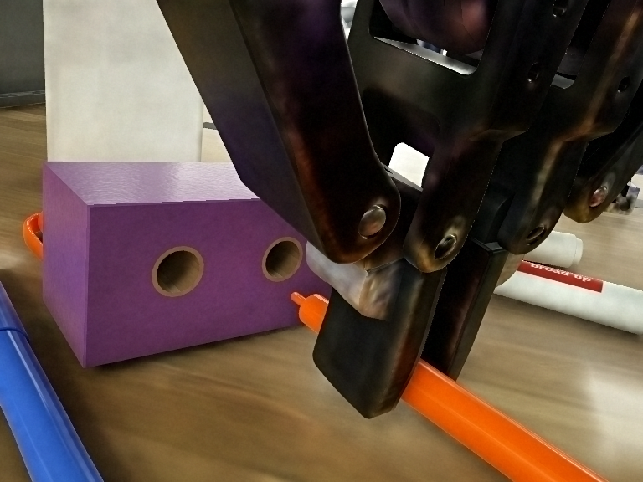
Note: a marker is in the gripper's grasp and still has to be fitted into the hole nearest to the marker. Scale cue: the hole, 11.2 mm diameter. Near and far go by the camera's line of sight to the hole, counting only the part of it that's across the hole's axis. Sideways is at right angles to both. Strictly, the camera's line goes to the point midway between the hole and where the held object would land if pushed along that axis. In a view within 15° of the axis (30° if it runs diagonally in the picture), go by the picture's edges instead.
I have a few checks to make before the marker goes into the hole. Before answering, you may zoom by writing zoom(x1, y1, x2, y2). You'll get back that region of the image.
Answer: zoom(210, 200, 370, 360)
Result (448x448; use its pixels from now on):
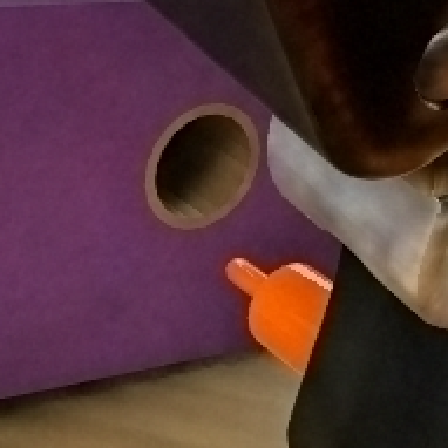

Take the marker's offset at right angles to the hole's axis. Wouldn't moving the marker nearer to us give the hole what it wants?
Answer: Yes
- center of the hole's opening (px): (203, 166)
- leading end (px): (231, 265)
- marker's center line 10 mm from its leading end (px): (290, 307)
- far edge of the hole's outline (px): (237, 191)
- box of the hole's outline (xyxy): [155, 114, 250, 218]
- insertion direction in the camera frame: [-0.60, -0.34, 0.72]
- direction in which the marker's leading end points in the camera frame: [-0.60, -0.33, 0.73]
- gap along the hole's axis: 5.1 mm
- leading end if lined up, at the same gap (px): (232, 186)
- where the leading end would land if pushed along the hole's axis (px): (203, 245)
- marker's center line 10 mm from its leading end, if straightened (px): (291, 309)
